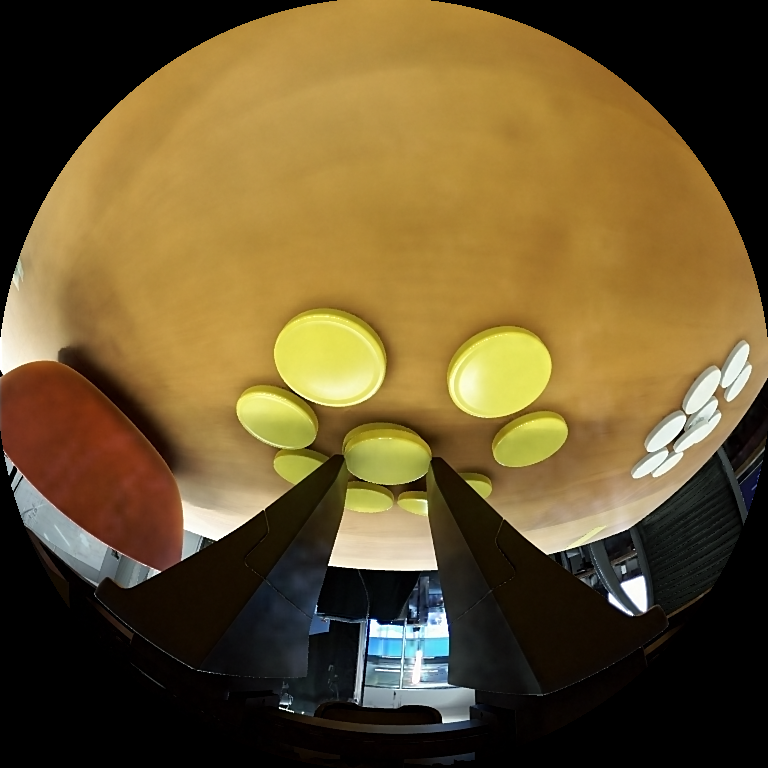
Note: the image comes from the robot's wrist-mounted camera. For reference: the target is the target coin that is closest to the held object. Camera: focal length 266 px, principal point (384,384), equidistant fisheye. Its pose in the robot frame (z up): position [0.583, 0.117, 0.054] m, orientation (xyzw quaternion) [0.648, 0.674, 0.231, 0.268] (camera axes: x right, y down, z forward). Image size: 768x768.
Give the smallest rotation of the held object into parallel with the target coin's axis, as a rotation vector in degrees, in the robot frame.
[1, 1, 0]
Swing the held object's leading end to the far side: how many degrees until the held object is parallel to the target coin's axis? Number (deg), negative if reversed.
-1
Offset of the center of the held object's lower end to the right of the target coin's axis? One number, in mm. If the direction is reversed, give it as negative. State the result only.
+1.6
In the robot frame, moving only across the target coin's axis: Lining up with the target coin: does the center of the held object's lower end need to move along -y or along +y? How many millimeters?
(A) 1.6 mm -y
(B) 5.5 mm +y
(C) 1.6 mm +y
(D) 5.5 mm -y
A
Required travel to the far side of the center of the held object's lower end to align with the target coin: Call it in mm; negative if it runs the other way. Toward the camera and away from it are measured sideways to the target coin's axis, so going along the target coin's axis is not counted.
+2.8
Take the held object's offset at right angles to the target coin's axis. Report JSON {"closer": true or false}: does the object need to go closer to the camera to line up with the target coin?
{"closer": false}
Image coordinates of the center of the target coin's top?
(383,457)
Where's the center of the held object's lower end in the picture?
(387,455)
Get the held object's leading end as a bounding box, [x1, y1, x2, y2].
[345, 428, 430, 476]
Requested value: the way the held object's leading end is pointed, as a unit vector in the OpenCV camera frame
[0.05, -0.65, 0.76]
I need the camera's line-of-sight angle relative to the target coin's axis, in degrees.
57
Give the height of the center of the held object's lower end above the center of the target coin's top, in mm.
1.1
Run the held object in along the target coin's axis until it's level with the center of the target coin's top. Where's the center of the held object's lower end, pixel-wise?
(388,452)
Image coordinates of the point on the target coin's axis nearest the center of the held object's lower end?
(382,459)
